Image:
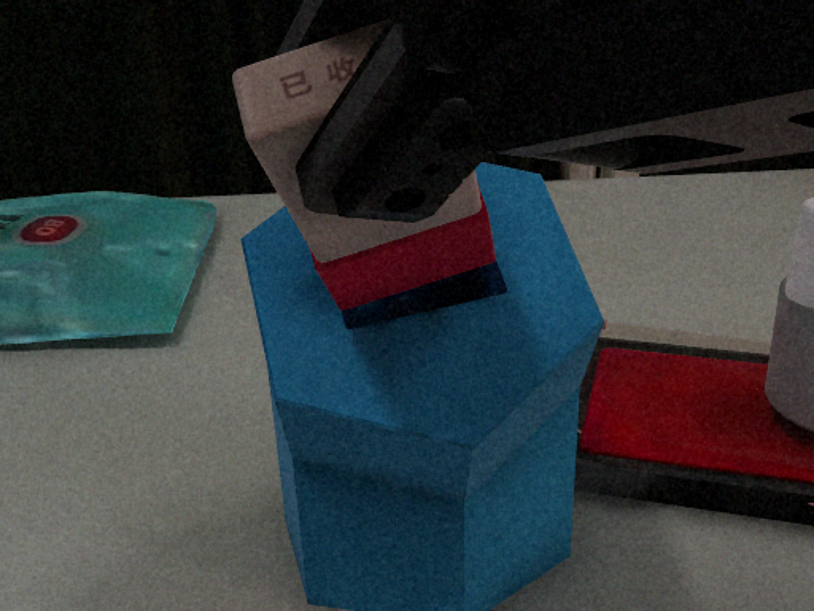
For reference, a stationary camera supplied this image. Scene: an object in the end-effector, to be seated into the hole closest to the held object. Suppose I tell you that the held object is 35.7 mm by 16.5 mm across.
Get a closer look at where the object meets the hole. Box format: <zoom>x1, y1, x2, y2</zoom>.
<zoom>240, 0, 720, 480</zoom>
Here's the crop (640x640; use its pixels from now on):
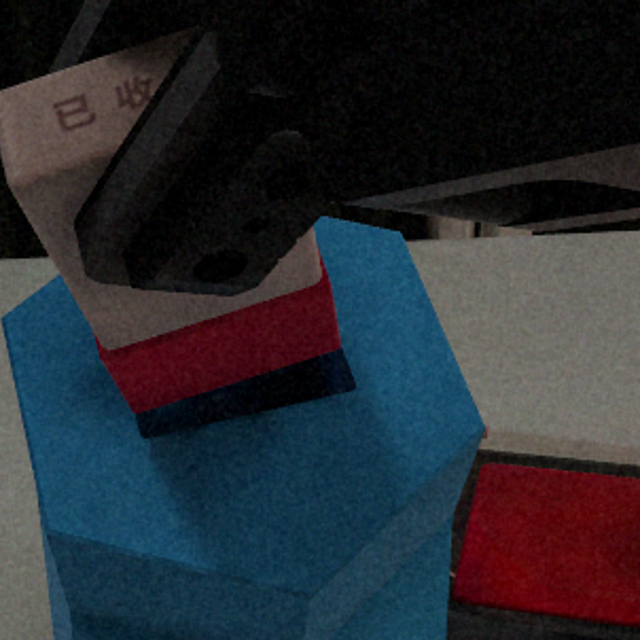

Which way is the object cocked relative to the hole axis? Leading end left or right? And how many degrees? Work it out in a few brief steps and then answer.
Leading end at [224, 339]
50 mm back along its center line: [160, 166]
If it were straight, that would be at [224, 125]
The difference has a component of 63.1 px left
At about 7.8 px/mm, that's 63.1 / 7.8 = 8.1 mm
Its back end leans asin(8.1 / 50) = 9° that way, so its leading end points right
Answer: right, 9 degrees

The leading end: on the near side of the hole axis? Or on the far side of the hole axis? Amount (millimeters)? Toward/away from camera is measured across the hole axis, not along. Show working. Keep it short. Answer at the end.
Leading end at [224, 339], hole at [236, 370]
Gap along the axis ≈ 6.9 mm
Pushed straight in, it lands at [224, 362]
Its miss has a component of 7.7 px to the far side
Scale that way ≈ 4.98 px/mm
Offset = 7.7 / 4.98 = 1.5 mm
Answer: far side, 1.5 mm

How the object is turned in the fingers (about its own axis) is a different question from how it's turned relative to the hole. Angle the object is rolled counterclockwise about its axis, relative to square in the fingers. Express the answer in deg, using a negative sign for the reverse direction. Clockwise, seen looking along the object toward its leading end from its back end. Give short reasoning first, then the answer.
Across its leading end, its midline runs from [121, 372] to [327, 306]
Square in the fingers, that would run from [121, 372] to [328, 307]
So it's rolled about 1° counterclockwise
Answer: 1

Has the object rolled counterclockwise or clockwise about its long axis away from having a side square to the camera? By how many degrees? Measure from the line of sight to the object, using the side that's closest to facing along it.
clockwise, 3 degrees

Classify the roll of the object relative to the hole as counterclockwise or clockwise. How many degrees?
0 degrees

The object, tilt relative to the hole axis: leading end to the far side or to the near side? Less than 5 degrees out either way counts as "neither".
far side

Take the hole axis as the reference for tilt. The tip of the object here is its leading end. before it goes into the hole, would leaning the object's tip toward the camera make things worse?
no

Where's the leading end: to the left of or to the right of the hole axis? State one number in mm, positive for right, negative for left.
-2.1

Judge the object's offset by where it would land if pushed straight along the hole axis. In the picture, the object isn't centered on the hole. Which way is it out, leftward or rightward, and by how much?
Leftward, 2.1 mm
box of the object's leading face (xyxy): [110, 265, 343, 416]
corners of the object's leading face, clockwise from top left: [110, 330], [313, 265], [343, 349], [133, 416]
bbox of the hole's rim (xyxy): [117, 304, 357, 439]
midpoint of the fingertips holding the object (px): [152, 163]
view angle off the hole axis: 32 degrees
